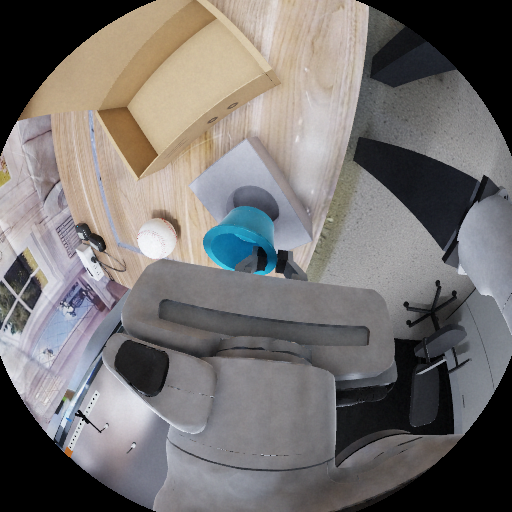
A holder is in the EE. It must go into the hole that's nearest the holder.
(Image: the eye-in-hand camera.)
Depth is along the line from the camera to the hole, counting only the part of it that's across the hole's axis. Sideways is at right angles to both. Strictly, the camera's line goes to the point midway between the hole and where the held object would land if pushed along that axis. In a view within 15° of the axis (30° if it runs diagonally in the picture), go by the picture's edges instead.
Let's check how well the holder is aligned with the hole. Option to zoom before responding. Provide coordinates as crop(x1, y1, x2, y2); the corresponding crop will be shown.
crop(190, 160, 320, 290)
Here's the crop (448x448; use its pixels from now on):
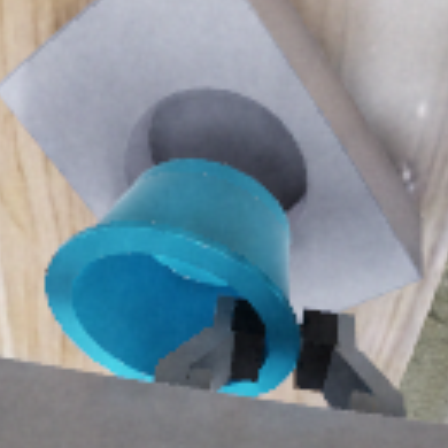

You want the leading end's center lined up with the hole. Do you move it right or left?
left

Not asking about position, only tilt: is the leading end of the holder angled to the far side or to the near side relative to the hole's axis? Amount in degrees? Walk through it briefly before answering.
If it were straight, the holder would be seen about 34° from end-on
It's seen about 46° from end-on
Its rear end leans 46 - 34 = 12° to the far side, so its leading end points to the near side
So: 12° to the near side

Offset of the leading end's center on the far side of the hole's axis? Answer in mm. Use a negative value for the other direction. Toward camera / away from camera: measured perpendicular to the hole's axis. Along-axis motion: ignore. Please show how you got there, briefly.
Leading end at [207, 226], hole at [213, 178]
Gap along the axis ≈ 19.5 mm
Pushed straight in, it lands at [222, 199]
Its miss has a component of 13.6 px to the far side
Scale that way ≈ 2.5 px/mm
Offset = 13.6 / 2.5 = 5.4 mm
So: 5.4

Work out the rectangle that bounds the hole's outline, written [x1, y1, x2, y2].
[124, 87, 307, 258]

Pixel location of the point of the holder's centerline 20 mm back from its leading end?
[189, 270]

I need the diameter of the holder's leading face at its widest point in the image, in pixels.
169

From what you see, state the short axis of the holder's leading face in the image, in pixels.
117

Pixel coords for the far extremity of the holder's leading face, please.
[177, 271]

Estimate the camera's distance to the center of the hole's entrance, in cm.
22.5 cm

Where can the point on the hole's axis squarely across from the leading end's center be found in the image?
[197, 203]
